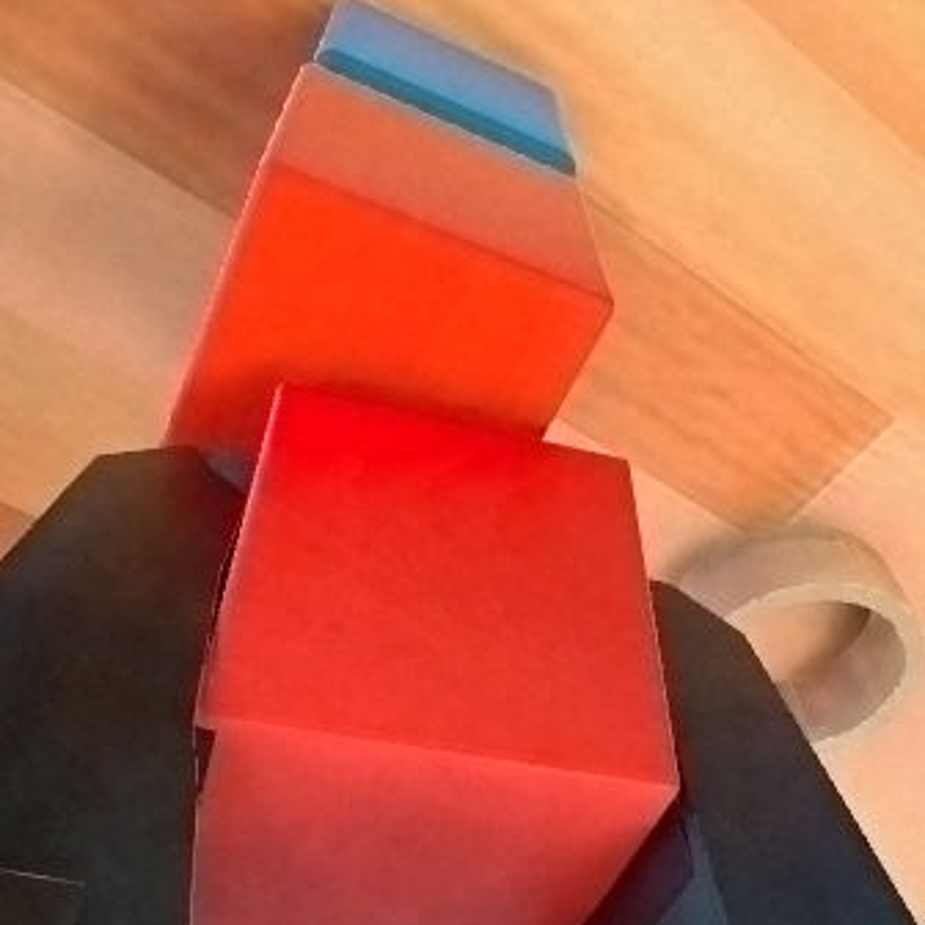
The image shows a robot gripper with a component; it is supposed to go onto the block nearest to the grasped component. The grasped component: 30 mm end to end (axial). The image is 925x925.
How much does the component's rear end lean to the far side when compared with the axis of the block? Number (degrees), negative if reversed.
6

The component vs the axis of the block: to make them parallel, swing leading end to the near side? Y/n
No

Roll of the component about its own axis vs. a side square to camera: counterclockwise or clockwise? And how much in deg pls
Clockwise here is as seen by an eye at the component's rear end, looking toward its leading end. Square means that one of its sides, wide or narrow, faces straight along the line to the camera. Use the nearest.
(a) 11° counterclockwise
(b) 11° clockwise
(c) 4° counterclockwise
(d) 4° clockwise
b
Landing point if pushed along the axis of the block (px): (417, 529)

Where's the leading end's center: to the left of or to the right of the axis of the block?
Right
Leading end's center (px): (417, 542)
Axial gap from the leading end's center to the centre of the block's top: 2 mm
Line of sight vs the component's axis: 46°
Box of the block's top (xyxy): [62, 158, 623, 779]
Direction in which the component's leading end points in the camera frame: [-0.03, -0.61, 0.79]

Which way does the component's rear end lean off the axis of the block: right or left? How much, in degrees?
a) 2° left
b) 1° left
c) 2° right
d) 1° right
a

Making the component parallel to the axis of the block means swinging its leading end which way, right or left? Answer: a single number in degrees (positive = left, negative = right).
2

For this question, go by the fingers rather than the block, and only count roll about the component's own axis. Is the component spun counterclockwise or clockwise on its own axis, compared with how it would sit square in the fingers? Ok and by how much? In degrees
Counterclockwise, 6°

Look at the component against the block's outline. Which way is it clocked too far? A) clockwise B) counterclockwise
B

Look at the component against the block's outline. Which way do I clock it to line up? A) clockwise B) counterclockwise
A
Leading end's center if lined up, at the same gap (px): (313, 541)
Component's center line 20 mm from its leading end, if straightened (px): (415, 720)
